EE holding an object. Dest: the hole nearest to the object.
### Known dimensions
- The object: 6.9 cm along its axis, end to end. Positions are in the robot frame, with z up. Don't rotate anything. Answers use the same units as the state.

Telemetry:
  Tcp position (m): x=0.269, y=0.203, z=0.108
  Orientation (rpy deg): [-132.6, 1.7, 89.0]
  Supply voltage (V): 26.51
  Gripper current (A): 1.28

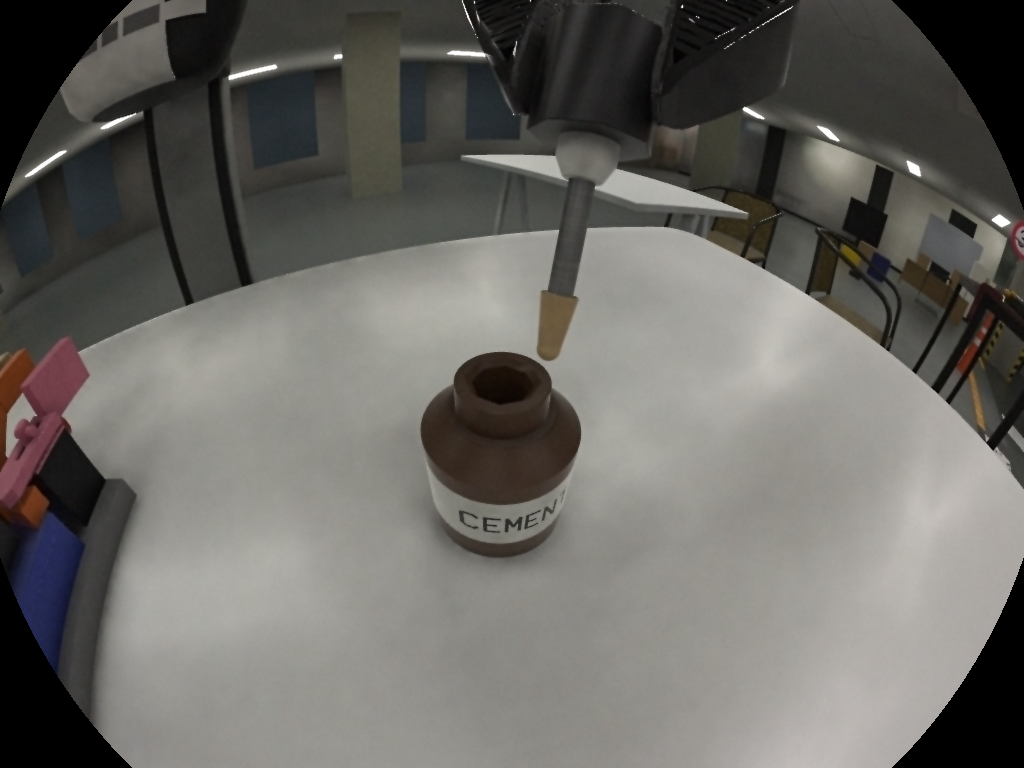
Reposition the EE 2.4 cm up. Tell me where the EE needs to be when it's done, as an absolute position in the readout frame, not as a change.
x=0.269, y=0.203, z=0.132
